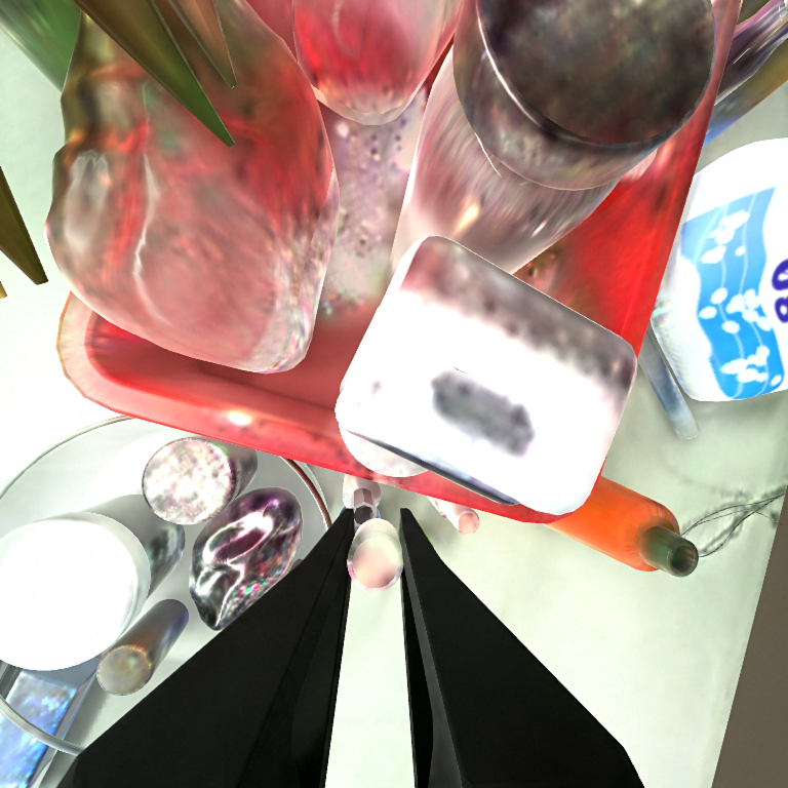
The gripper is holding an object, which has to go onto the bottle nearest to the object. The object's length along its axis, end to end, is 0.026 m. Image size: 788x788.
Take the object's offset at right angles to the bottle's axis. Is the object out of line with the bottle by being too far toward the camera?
Yes
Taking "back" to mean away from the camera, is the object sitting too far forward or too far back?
too far forward
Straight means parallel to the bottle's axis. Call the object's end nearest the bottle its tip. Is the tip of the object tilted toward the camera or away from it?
away
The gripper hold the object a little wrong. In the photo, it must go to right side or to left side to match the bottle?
Left side
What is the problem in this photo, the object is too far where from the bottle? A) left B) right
B
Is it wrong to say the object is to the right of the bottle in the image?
No
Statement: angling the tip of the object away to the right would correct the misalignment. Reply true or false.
false
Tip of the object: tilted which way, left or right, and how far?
3° to the right
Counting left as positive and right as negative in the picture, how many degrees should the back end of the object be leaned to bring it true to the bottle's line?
-3°
